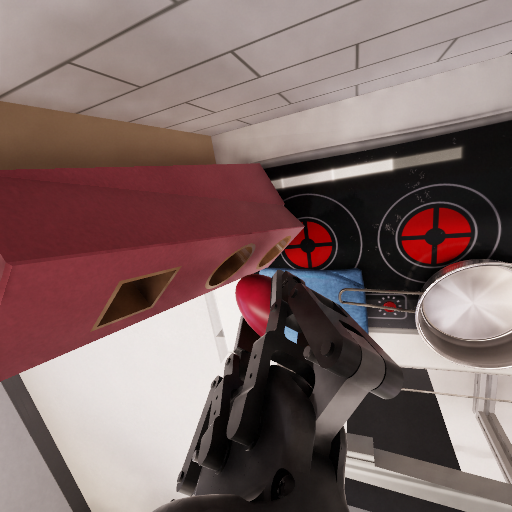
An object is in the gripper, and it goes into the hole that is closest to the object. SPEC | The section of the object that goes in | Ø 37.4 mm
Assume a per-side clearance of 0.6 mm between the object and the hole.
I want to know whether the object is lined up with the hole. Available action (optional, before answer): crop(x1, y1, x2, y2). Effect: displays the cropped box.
crop(190, 240, 290, 340)
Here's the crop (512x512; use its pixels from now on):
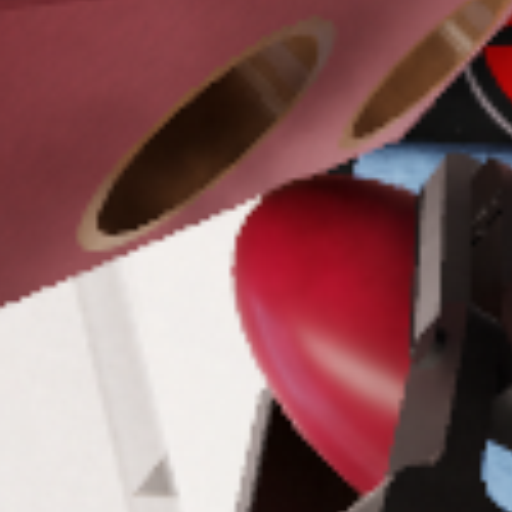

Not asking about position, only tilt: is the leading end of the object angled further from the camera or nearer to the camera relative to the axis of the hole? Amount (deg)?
8° nearer

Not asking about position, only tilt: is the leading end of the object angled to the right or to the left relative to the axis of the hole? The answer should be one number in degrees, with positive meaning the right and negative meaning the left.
-6

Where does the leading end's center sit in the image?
x=253, y=205

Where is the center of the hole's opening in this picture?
x=212, y=136

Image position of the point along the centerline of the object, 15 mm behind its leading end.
x=333, y=275

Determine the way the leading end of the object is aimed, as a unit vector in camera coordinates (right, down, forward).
[-0.75, -0.66, 0.08]

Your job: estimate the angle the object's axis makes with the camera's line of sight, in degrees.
86

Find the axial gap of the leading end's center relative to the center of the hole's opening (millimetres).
8.2

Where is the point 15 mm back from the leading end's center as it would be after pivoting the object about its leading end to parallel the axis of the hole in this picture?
x=324, y=283

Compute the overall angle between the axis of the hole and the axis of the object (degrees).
10
